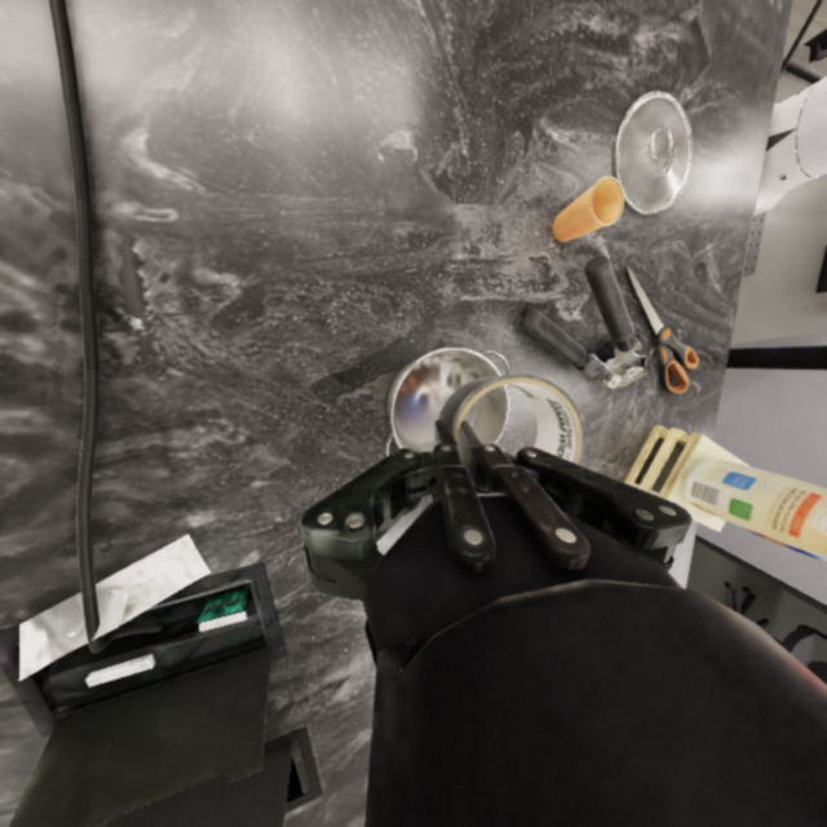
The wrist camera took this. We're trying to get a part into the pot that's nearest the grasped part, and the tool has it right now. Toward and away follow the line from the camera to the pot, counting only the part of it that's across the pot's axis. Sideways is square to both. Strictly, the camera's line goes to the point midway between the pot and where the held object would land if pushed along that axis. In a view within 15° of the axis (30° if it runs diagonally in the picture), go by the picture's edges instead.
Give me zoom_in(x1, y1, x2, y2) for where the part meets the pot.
zoom_in(330, 270, 580, 520)
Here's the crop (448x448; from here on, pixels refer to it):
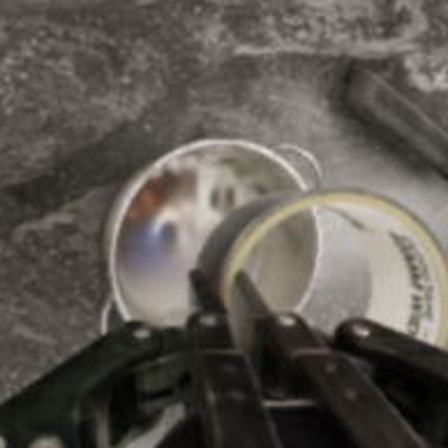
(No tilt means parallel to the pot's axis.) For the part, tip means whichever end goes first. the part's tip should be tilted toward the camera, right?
yes
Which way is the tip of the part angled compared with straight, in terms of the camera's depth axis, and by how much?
Away from the camera, 14°
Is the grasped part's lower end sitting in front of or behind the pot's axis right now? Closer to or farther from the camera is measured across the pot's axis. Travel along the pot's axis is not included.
behind
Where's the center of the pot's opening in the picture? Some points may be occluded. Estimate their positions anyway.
[221, 257]
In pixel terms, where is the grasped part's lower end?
[288, 289]
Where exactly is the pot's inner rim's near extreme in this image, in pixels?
[125, 211]
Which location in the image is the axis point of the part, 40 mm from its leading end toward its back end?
[325, 309]
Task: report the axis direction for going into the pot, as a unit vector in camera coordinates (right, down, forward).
[-0.27, -0.19, 0.94]
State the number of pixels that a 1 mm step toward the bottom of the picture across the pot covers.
1.9
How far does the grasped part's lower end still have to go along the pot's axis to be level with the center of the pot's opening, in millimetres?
Unclear at this size: roughly 31 to 57 mm. A closer look would settle it.
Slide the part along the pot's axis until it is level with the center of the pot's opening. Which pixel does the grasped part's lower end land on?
[242, 268]
